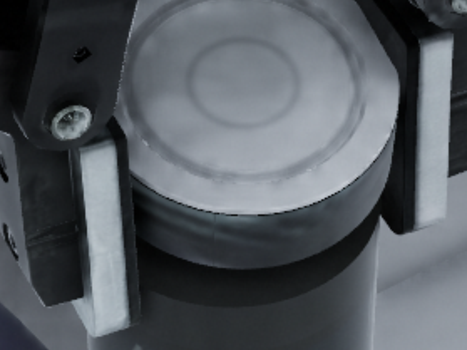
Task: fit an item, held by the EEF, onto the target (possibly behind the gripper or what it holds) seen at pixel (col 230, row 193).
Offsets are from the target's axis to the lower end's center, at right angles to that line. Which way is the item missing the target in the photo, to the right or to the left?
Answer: It's missing it to the right.
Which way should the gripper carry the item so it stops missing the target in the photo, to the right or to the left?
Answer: It should carry it to the left.
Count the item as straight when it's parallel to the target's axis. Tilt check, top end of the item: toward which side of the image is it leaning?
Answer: Right
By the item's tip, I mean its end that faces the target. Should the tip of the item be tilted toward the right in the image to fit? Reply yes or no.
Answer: yes
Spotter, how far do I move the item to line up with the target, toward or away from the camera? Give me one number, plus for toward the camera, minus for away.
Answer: +1.3 mm
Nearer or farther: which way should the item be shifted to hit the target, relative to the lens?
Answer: Nearer
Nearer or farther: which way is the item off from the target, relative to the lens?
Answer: Farther
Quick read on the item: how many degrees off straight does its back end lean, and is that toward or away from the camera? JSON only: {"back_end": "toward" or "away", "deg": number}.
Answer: {"back_end": "toward", "deg": 8}
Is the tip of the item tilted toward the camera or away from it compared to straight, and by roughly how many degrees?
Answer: Away from the camera, 8°
